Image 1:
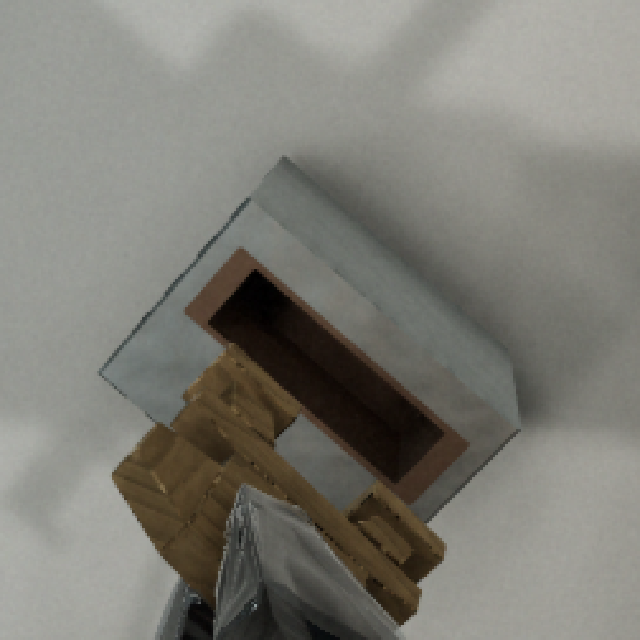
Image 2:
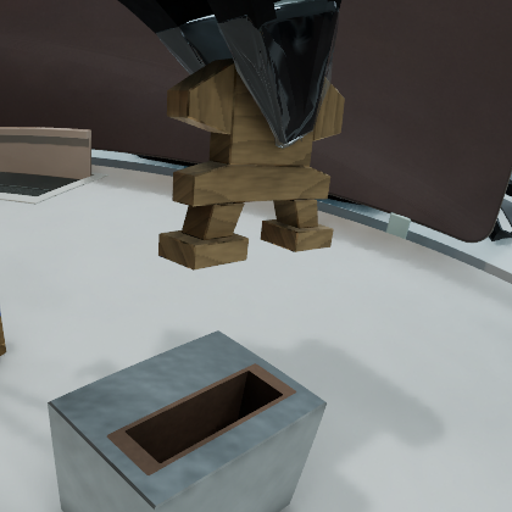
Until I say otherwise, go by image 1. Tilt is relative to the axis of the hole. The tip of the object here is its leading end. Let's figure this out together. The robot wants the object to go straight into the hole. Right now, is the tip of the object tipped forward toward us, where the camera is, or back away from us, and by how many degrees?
Forward toward us, 3.3 degrees.

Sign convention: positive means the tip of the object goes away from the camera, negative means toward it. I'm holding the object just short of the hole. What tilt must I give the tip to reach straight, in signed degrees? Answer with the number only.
3.3

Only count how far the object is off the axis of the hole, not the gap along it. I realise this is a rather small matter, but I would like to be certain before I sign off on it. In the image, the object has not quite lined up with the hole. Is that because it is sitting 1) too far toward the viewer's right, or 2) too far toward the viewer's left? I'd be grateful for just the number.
1

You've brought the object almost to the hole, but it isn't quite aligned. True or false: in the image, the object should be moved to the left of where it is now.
True

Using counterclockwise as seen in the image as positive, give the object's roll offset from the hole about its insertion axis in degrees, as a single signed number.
-1.9

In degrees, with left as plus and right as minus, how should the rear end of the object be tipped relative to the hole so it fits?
-4.8°

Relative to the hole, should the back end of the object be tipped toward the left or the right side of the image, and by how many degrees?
Toward the right side, 4.8 degrees

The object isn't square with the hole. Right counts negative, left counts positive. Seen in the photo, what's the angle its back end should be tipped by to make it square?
-4.8°

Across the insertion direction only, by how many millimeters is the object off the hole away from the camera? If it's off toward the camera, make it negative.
-5.1 mm
